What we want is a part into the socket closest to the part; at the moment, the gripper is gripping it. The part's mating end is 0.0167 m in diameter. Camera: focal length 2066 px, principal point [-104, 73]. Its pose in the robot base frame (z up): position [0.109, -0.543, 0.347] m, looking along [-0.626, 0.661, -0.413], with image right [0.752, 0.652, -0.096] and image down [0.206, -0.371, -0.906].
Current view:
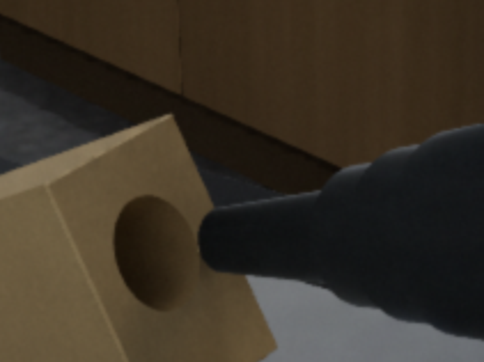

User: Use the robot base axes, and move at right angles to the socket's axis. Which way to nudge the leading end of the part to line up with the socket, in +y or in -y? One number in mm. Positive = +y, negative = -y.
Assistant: -7
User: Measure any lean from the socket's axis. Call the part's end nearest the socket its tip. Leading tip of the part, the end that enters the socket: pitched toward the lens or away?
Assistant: Away
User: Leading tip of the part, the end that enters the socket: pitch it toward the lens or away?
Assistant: Toward the lens
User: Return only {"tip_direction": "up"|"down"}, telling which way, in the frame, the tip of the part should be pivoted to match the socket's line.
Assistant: {"tip_direction": "down"}
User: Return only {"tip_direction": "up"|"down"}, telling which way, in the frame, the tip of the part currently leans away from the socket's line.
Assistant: {"tip_direction": "up"}
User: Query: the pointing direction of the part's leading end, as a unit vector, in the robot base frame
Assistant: [-0.91, 0.18, -0.38]
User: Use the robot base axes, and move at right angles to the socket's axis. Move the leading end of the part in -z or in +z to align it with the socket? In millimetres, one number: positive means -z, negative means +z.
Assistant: -2
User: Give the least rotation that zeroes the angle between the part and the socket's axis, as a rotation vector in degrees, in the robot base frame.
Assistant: [-5, -7, 9]
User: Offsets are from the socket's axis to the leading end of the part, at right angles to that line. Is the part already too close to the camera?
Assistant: No
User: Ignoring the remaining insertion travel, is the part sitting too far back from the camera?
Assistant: Yes.
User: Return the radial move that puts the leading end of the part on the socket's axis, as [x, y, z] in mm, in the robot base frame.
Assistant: [-1.3, -7.0, 2.4]
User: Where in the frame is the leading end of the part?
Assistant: [222, 239]
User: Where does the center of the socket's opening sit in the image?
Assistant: [157, 253]
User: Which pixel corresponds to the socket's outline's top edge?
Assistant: [139, 196]
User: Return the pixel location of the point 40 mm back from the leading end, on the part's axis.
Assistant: [416, 234]
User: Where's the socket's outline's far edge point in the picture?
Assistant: [195, 241]
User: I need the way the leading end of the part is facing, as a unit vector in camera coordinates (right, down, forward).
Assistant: [-0.53, 0.09, 0.84]
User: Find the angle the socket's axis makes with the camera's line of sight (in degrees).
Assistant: 47°
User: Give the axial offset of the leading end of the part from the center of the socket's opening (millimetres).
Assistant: 7 mm
